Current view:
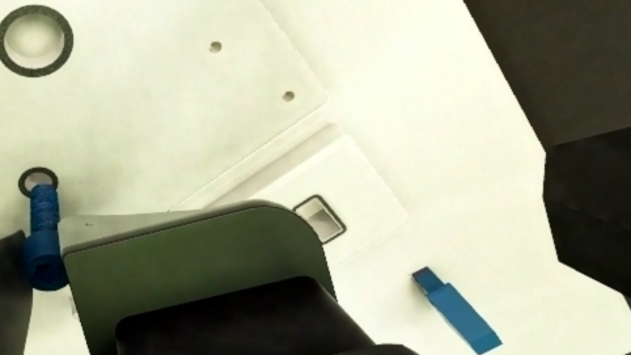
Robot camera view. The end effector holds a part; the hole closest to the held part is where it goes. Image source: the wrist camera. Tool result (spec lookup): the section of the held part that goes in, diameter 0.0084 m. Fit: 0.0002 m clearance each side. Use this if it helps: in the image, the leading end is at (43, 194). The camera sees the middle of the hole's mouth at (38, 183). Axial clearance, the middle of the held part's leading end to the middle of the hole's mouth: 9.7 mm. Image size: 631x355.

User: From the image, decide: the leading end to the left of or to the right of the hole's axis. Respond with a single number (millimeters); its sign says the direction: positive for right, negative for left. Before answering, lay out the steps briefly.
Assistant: Leading end at (43, 194), hole at (38, 183)
Gap along the axis ≈ 9.7 mm
Pushed straight in, it lands at (41, 173)
Its miss has a component of 4.5 px right
Scale that way ≈ 3.12 px/mm
Offset = 4.5 / 3.12 = 1.4 mm
=> 1.4
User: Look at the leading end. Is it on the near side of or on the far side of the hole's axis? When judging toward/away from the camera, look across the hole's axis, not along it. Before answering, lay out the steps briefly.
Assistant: Leading end at (43, 194), hole at (38, 183)
Gap along the axis ≈ 9.7 mm
Pushed straight in, it lands at (41, 173)
Its miss has a component of 9.6 px to the near side
Scale that way ≈ 2.53 px/mm
Offset = 9.6 / 2.53 = 3.8 mm
=> Near side
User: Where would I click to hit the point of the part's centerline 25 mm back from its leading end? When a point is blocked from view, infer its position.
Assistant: (48, 261)
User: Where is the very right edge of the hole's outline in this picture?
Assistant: (52, 182)
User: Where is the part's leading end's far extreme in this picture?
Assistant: (44, 205)
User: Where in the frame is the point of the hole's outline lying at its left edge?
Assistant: (24, 184)
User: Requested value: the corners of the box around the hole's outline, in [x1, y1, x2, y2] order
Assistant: [24, 172, 51, 194]
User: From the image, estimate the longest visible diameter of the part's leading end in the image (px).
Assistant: 28 px
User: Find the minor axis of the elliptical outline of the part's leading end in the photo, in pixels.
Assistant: 22 px
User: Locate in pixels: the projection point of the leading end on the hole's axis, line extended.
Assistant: (40, 204)
